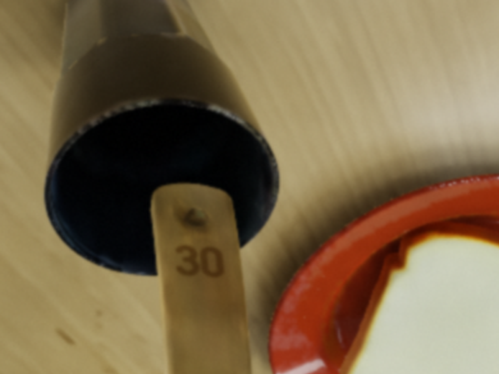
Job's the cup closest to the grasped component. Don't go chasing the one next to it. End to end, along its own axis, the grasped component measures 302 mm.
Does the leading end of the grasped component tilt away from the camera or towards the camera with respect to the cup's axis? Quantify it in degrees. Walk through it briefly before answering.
Leading end at [188, 191]
50 mm back along its center line: [200, 316]
If it were straight, that would be at [213, 308]
The difference has a component of 6.0 px away from the camera
At about 2.4 px/mm, that's 6.0 / 2.4 = 2.5 mm
Its rear end leans asin(2.5 / 50) = 3° that way, so its leading end points towards the camera
Final answer: towards, 3°
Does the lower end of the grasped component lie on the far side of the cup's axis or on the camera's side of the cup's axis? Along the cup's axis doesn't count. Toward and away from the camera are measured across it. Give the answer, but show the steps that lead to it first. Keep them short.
Leading end at [188, 191], cup at [163, 196]
Gap along the axis ≈ 11.1 mm
Pushed straight in, it lands at [184, 169]
Its miss has a component of 22.4 px towards the camera
Scale that way ≈ 2.33 px/mm
Offset = 22.4 / 2.33 = 9.6 mm
Final answer: camera's side
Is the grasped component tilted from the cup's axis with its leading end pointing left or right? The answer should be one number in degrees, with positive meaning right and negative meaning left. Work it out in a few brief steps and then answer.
Leading end at [188, 191]
50 mm back along its center line: [200, 316]
If it were straight, that would be at [213, 308]
The difference has a component of 14.4 px left
At about 3.69 px/mm, that's 14.4 / 3.69 = 3.9 mm
Its rear end leans asin(3.9 / 50) = 4° that way, so its leading end points right
Final answer: 4
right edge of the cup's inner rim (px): [274, 178]
